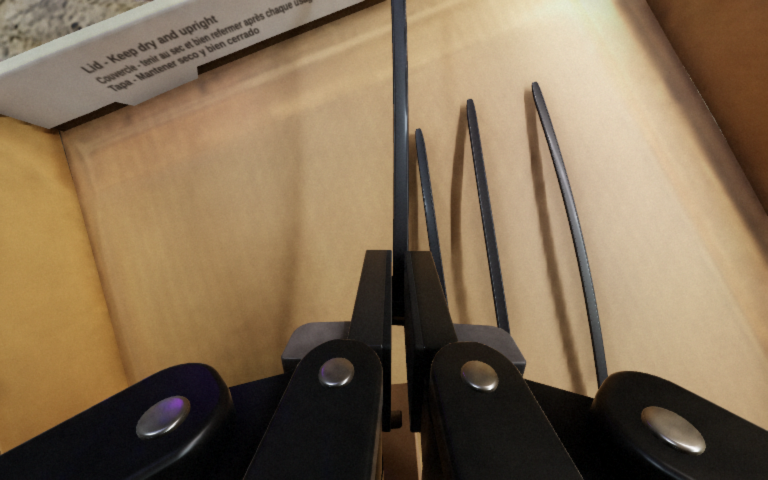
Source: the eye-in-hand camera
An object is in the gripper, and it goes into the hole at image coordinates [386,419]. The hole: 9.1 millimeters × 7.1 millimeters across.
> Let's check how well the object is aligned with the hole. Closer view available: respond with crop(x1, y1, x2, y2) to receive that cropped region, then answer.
crop(250, 210, 510, 470)
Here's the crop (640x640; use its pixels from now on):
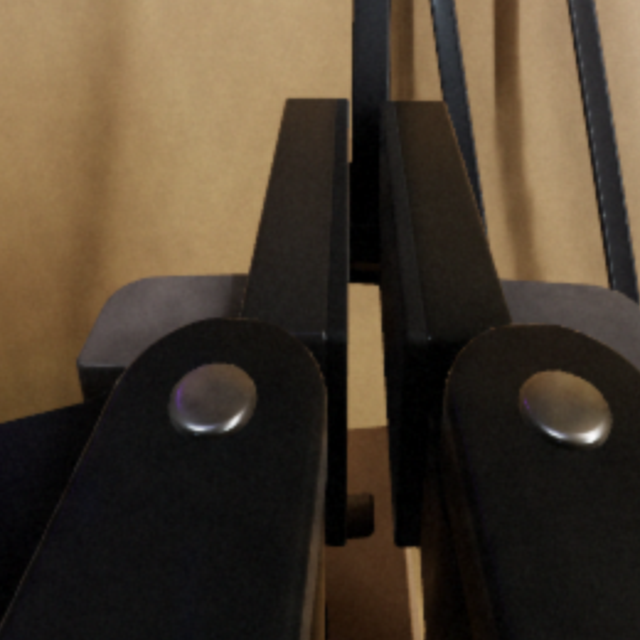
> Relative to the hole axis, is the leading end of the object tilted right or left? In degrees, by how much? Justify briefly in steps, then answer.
Leading end at (367, 281)
30 mm back along its center line: (362, 27)
If it were straight, that would be at (336, 27)
The difference has a component of 27.7 px right
At about 8.61 px/mm, that's 27.7 / 8.61 = 3.2 mm
Its back end leans asin(3.2 / 30) = 6° that way, so its leading end points left
Final answer: Left, 6°
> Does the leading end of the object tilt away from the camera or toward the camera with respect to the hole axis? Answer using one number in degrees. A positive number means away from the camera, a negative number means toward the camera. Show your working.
If it were straight, the object would be seen about 66° from end-on
It's seen about 75° from end-on
Its back end leans 75 - 66 = 9° away from the camera, so its leading end points toward the camera
Final answer: -9
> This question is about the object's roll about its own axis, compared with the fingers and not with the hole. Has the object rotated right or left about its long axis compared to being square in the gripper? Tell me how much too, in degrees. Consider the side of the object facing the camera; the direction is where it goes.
Left, 12°
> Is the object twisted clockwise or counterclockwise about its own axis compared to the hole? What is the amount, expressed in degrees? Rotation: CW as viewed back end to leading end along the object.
Clockwise, 10°
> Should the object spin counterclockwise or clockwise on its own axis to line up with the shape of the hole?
Counterclockwise
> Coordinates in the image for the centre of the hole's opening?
(336, 516)
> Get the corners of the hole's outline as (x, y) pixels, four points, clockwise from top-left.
(302, 498), (373, 492), (374, 536), (296, 543)
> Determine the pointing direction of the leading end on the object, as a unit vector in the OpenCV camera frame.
[0.02, 1.00, -0.04]
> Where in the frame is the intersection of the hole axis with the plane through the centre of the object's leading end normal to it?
(306, 290)
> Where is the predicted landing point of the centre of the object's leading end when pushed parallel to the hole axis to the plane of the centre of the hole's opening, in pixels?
(395, 506)
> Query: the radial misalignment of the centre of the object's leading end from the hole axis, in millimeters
7.3 mm
